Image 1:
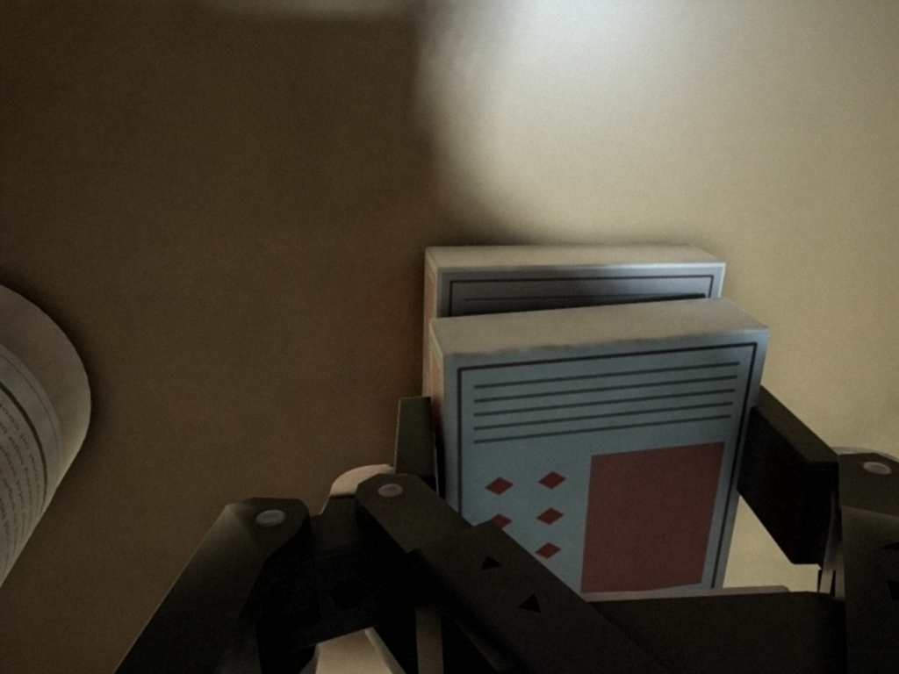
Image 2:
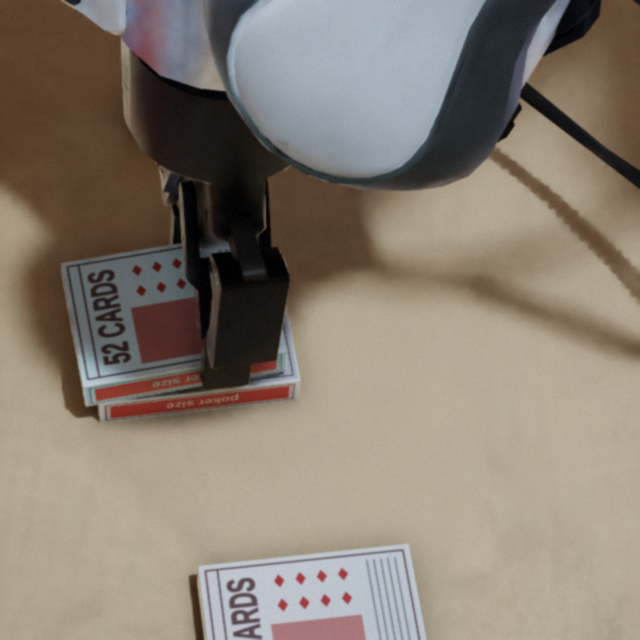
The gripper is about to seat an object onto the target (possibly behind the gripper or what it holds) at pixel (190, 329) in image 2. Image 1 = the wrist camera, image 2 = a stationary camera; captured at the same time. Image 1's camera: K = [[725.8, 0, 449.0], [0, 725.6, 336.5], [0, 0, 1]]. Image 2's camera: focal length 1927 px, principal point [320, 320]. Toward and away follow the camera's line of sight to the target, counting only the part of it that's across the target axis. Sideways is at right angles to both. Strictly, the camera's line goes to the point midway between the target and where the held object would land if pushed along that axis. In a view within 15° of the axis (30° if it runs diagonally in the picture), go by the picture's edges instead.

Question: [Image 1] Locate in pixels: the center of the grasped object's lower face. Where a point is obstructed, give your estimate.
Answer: [569, 483]
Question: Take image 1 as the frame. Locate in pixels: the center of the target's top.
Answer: [569, 449]
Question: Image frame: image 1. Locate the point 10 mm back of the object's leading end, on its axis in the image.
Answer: [583, 509]
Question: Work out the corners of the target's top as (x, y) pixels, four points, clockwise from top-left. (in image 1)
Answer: [435, 266], [729, 260], [671, 591], [427, 615]
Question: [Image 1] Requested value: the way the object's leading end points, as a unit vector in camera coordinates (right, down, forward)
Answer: [-0.17, -0.40, 0.90]
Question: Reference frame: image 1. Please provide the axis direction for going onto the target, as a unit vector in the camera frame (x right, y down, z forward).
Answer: [-0.17, -0.36, 0.92]
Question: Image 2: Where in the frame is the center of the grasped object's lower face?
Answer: [173, 327]
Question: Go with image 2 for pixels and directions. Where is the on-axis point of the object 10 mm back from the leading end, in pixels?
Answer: [173, 315]
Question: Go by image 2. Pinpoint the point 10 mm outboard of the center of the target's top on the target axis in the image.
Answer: [190, 317]
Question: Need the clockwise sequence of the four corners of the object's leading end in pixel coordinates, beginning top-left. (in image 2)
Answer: [63, 284], [257, 251], [287, 371], [85, 407]
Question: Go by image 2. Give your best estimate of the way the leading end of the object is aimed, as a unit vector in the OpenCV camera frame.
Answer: [-0.02, 0.53, 0.85]
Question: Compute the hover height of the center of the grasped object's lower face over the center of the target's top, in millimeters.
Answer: 3.0
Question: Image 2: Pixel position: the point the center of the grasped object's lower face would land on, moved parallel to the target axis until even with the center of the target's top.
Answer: [173, 331]
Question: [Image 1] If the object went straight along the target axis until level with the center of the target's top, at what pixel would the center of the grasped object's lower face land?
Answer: [565, 476]
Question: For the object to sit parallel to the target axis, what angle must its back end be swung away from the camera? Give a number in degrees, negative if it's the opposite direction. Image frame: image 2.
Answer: 0
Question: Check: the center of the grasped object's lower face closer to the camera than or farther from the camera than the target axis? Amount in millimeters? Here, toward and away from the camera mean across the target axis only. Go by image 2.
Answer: 0.8 mm closer
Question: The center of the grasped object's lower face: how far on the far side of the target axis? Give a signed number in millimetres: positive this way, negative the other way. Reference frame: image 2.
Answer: -0.8
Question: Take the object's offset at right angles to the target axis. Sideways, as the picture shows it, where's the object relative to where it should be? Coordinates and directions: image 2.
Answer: Too far left
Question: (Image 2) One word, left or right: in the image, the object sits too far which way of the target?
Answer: left
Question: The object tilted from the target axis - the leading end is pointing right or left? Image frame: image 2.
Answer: Right
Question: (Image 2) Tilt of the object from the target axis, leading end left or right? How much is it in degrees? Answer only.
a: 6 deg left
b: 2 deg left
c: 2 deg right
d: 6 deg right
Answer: c
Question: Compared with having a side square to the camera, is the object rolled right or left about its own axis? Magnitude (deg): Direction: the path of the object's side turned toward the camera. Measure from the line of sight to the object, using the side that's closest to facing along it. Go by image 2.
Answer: 7 deg right
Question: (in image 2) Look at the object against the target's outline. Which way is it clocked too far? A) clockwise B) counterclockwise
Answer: B
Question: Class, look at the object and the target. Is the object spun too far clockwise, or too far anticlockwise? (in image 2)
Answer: anticlockwise
